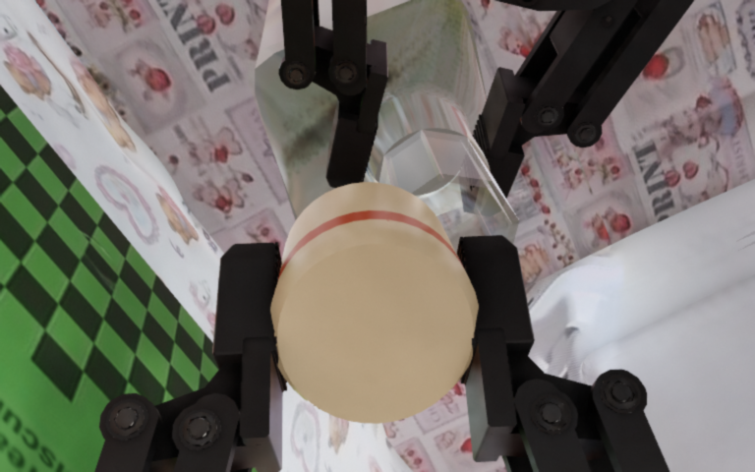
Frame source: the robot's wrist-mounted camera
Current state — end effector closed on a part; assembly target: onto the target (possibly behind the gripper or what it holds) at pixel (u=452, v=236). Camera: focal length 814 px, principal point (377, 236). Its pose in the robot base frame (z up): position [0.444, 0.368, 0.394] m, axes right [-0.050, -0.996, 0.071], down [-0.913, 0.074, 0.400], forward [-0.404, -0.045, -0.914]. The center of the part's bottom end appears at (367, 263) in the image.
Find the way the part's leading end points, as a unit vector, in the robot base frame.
[-0.11, -0.01, -0.99]

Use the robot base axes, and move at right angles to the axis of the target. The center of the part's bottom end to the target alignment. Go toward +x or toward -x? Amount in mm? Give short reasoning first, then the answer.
Move to the right ≈ 16.1 mm, along [0.20, -0.98, 0.00]
Move away from the viewer ≈ 0.7 mm, along [-0.98, -0.20, 0.00]
x: 16.1 × 0.2 + 0.7 × -0.98 = 2.5 mm
Final answer: +x, 2.5 mm

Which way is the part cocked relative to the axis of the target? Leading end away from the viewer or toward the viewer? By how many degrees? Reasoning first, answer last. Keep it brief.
If it were straight, the part would be seen about 26° from end-on
It's seen about 20° from end-on
Its tail end leans 26 - 20 = 6° toward the viewer, so its leading end points away from the viewer
Final answer: Away, 6°

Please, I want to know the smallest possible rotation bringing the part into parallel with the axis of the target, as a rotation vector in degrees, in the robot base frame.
[1, -6, 0]

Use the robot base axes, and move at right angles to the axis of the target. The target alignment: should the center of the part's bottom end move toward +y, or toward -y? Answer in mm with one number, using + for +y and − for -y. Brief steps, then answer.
Move to the right ≈ 16.1 mm, along [0.20, -0.98, 0.00]
Move away from the viewer ≈ 0.7 mm, along [-0.98, -0.20, 0.00]
y: 16.1 × -0.98 + 0.7 × -0.2 = -15.9 mm
Final answer: -15.9

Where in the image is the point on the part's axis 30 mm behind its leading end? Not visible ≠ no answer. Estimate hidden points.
(375, 333)

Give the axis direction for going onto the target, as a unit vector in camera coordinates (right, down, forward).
[-0.07, -0.40, 0.91]

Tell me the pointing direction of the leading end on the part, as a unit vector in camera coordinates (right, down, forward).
[-0.05, -0.30, 0.95]

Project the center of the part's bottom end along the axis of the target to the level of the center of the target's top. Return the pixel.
(366, 255)
